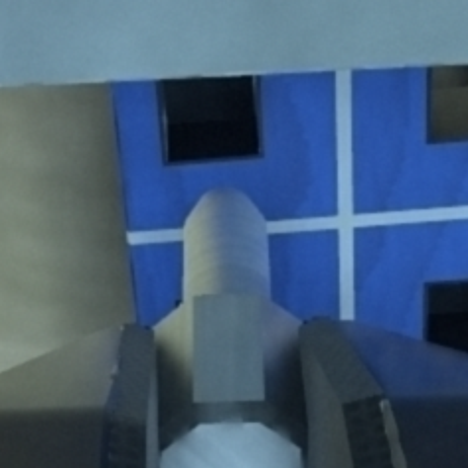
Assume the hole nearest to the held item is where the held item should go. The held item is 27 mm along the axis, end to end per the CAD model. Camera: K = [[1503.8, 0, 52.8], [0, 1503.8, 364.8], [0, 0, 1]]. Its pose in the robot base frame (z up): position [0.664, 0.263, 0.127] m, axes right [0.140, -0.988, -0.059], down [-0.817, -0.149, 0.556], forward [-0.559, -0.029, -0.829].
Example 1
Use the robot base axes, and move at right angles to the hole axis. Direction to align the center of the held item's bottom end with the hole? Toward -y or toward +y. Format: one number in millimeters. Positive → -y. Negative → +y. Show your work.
Move to the right ≈ -0.7 mm, along [0.26, -0.97, 0.00]
Move further from the camera ≈ -2.8 mm, along [-0.97, -0.26, 0.00]
y: -0.7 × -0.97 + -2.8 × -0.26 = 1.4 mm
So: -1.4

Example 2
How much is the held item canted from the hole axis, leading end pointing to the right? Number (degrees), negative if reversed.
+2

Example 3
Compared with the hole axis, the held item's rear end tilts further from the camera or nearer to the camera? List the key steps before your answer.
Leading end at (224, 206)
20 mm back along its center line: (229, 391)
If it were straight, that would be at (234, 345)
The difference has a component of 49.7 px further from the camera
At about 12.13 px/mm, that's 49.7 / 12.13 = 4.1 mm
Its rear end leans asin(4.1 / 20) = 12° that way, so its leading end points nearer to the camera
So: further

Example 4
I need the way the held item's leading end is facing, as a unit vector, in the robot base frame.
[0.21, 0.03, -0.98]

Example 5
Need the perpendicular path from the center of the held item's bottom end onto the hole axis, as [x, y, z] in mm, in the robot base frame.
[2.5, 1.4, 0.0]

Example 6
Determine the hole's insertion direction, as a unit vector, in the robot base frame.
[0.00, 0.00, -1.00]
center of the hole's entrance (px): (210, 116)
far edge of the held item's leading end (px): (226, 231)
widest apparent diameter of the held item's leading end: 67 px
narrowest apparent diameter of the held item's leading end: 51 px
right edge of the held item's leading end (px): (257, 204)
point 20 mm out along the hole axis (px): (217, 231)
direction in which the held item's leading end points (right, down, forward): [0.06, -0.72, 0.70]
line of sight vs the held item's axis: 40°
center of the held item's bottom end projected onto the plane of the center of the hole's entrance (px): (220, 145)
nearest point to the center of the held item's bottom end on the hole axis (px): (213, 174)
